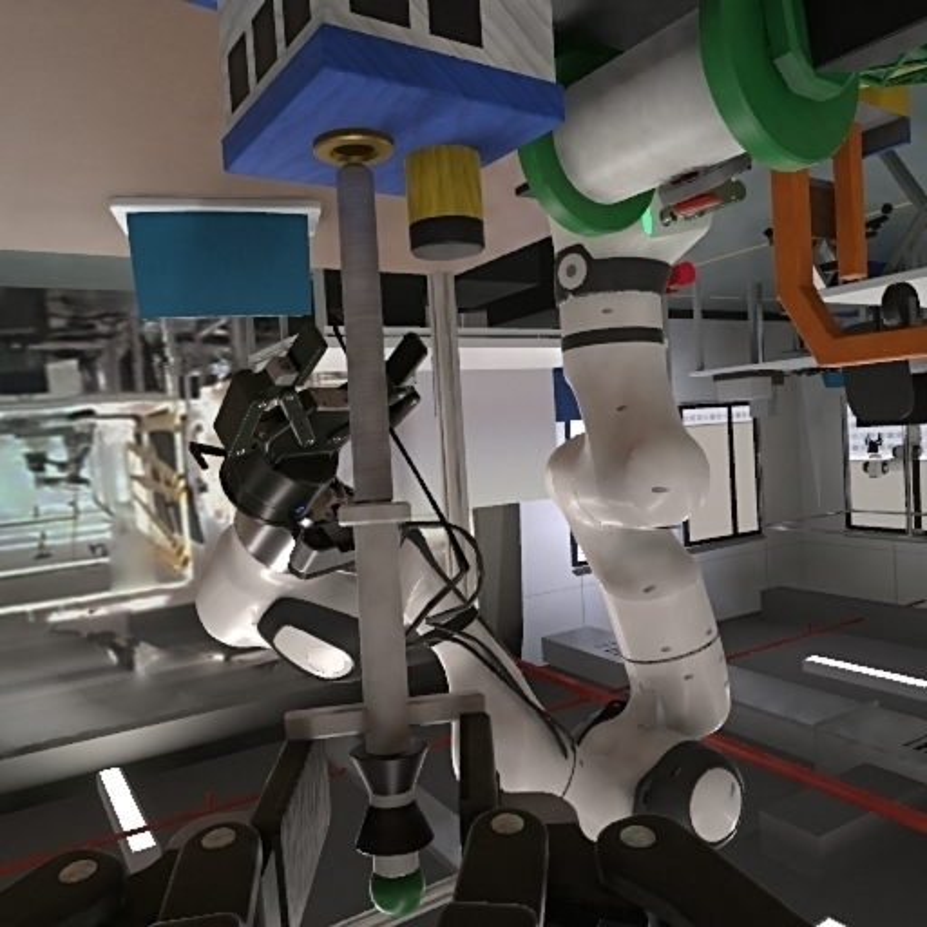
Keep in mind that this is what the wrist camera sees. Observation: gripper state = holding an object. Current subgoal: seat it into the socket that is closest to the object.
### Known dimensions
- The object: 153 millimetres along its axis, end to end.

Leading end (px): (354, 166)
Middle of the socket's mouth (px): (354, 153)
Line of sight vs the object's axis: 64.3 deg
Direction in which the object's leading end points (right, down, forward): [-0.07, -0.99, 0.08]
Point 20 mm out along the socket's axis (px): (360, 249)
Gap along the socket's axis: 2 mm
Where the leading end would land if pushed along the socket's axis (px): (353, 157)
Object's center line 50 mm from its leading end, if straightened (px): (370, 401)
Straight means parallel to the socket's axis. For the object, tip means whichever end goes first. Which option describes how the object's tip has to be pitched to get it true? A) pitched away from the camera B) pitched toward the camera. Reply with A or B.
B
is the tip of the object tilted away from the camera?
yes
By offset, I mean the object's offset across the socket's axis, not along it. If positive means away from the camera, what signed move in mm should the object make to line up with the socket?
-2 mm
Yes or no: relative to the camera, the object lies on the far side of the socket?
Yes
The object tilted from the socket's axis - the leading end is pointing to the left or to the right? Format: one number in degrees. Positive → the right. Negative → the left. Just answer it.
0.5
